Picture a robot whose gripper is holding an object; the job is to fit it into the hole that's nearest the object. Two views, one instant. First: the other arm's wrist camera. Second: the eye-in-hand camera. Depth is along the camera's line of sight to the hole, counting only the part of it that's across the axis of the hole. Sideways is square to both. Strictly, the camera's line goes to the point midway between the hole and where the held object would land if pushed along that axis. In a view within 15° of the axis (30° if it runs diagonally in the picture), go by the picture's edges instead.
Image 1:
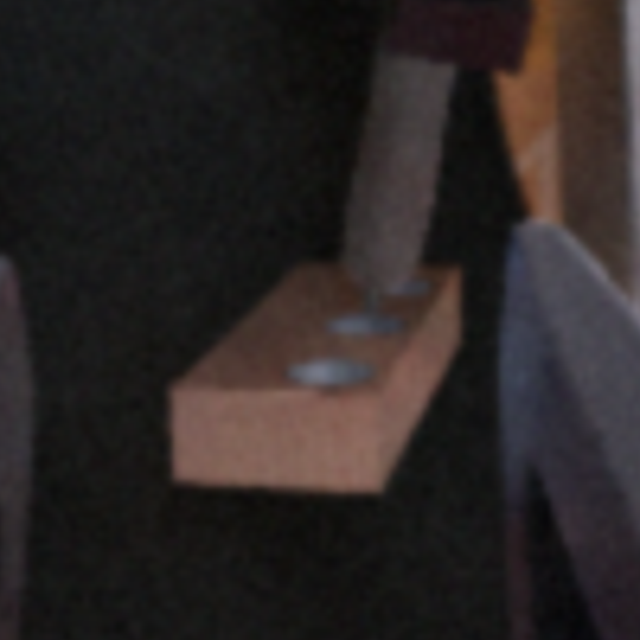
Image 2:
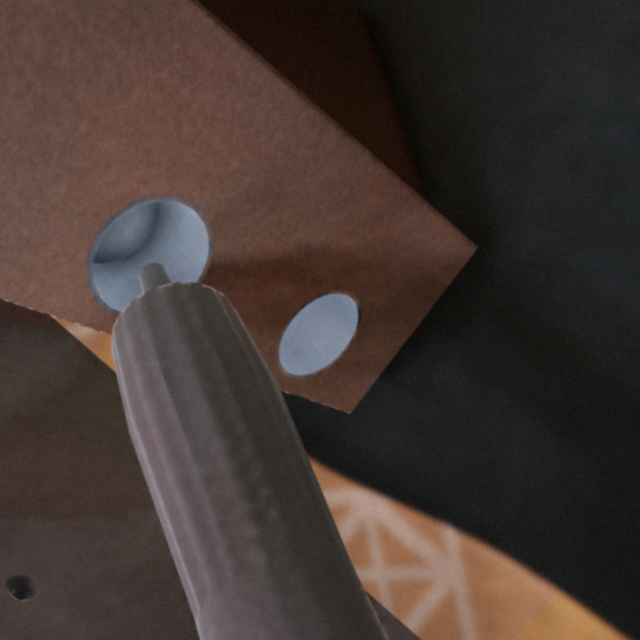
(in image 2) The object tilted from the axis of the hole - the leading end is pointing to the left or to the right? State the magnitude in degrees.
14° right
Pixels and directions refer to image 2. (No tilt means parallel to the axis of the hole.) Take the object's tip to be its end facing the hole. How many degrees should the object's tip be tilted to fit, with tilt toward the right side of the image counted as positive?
-14°
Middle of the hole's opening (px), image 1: (366, 325)
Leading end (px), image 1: (369, 314)
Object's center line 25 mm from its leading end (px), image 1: (380, 258)
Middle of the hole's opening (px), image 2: (152, 260)
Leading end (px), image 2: (153, 274)
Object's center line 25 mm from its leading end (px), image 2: (179, 344)
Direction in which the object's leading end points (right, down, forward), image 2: [-0.36, -0.77, 0.53]
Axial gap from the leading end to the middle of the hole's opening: 5.2 mm
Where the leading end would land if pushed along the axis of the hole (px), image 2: (143, 263)
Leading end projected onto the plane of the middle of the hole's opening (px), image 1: (369, 326)
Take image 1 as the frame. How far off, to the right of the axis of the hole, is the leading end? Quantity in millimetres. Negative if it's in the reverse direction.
1.5
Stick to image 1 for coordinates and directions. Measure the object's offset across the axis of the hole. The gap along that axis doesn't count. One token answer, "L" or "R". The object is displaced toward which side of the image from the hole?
R
